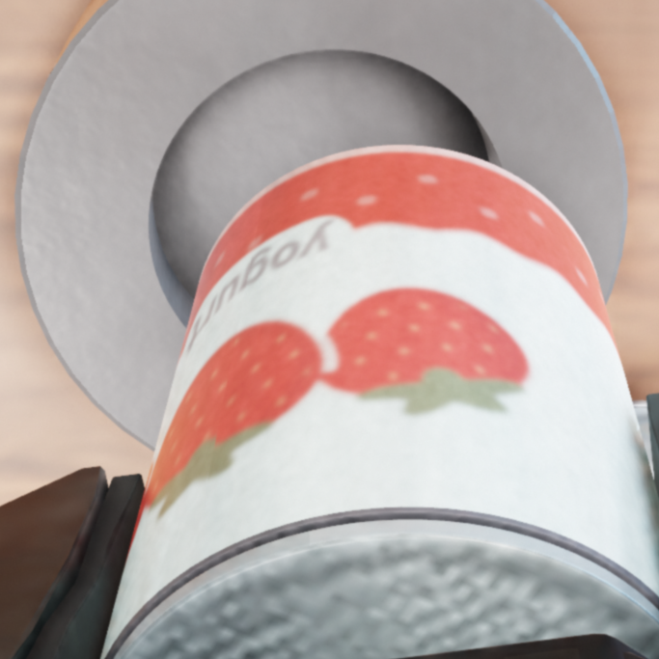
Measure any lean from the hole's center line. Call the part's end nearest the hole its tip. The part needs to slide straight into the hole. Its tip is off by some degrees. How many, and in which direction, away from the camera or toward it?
7 degrees, toward the camera.
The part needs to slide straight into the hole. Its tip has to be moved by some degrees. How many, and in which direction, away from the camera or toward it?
7 degrees, away from the camera.
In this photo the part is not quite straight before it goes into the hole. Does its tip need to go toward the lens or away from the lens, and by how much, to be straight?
Away from the lens, 7°
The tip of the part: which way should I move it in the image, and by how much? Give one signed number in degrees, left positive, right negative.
9°
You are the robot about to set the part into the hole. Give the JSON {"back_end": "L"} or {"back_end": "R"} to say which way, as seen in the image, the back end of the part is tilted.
{"back_end": "L"}
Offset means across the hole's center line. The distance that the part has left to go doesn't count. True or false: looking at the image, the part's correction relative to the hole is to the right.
False
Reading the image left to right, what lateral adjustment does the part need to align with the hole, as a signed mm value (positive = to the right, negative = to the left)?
-4 mm
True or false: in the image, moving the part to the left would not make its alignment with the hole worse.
True
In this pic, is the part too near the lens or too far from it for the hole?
Too far
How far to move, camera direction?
2 mm toward the camera.
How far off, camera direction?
2 mm too far from the camera.
